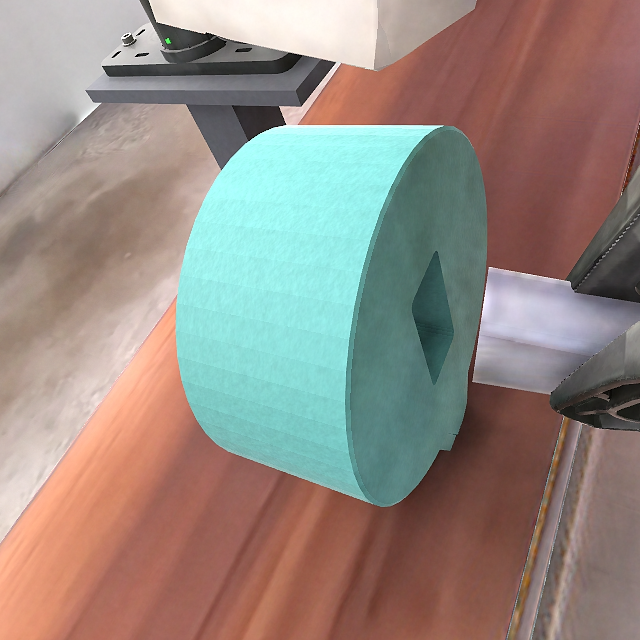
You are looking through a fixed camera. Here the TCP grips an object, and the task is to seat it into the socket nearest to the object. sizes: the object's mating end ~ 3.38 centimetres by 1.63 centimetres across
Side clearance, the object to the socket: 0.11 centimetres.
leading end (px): (479, 329)
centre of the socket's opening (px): (435, 322)
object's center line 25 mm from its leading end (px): (592, 344)
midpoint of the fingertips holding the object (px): (572, 360)
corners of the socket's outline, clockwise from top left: (436, 246), (454, 334), (433, 388), (410, 306)
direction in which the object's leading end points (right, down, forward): [-0.95, -0.14, 0.28]
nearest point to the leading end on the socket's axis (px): (482, 330)
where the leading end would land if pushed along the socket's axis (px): (432, 320)

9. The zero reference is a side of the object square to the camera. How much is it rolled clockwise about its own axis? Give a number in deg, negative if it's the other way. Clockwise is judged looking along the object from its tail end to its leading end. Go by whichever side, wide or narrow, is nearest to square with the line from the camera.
25

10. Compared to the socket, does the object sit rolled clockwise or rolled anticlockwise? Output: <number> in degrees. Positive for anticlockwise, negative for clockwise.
9

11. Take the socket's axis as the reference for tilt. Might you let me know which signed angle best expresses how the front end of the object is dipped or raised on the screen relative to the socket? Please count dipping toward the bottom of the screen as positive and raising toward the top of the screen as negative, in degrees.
+2°

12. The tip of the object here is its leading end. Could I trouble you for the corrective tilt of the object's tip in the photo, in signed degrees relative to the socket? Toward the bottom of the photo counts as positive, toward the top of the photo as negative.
-2°

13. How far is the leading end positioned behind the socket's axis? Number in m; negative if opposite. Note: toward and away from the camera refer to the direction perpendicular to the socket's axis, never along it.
-0.003

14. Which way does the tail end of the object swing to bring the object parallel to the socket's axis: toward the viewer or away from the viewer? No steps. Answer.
toward

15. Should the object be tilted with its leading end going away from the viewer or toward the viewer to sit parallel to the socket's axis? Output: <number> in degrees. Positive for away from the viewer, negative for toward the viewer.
13
